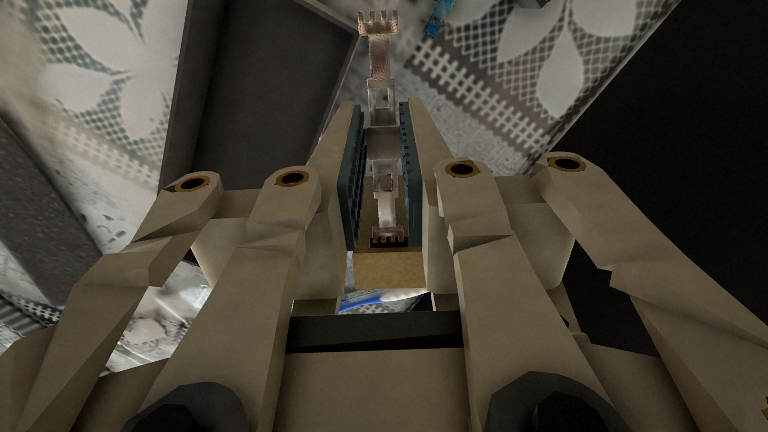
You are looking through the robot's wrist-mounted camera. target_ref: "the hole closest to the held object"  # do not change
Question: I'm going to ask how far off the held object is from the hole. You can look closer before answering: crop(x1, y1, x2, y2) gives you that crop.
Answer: crop(310, 110, 470, 270)
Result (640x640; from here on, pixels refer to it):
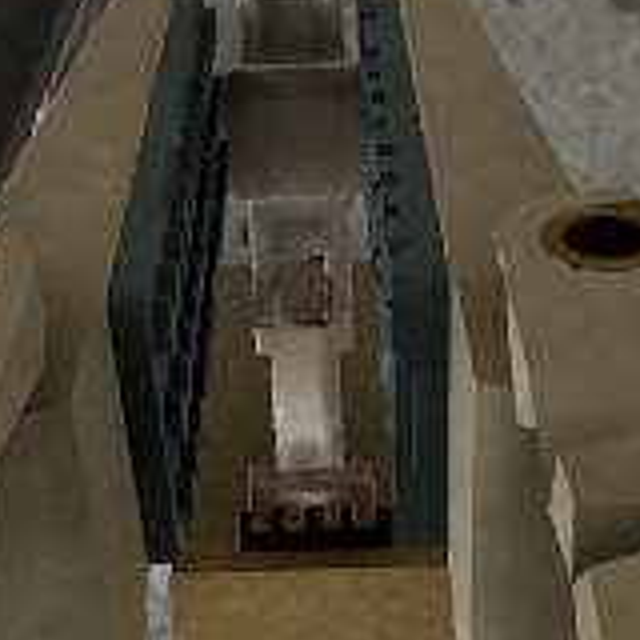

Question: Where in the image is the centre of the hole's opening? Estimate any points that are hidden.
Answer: (314, 529)

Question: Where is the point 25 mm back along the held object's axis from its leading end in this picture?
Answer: (302, 295)

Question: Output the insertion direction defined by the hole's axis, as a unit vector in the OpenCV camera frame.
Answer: [0.03, 0.85, 0.53]

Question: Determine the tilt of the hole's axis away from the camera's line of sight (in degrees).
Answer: 54

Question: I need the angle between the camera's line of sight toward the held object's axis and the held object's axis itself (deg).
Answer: 60

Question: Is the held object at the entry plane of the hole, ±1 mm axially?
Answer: yes

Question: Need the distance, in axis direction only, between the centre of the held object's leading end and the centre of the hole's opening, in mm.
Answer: 0.9

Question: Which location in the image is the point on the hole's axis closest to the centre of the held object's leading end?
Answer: (314, 522)

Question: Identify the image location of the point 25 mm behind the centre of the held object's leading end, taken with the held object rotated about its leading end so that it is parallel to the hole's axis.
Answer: (306, 307)

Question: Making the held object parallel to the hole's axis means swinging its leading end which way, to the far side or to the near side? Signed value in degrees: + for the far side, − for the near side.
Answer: 6

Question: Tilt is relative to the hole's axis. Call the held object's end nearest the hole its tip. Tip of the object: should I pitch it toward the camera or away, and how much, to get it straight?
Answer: Away, 6°

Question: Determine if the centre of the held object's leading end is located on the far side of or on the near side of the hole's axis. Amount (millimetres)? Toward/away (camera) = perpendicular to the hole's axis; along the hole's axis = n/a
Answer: 0.2 mm to the near side
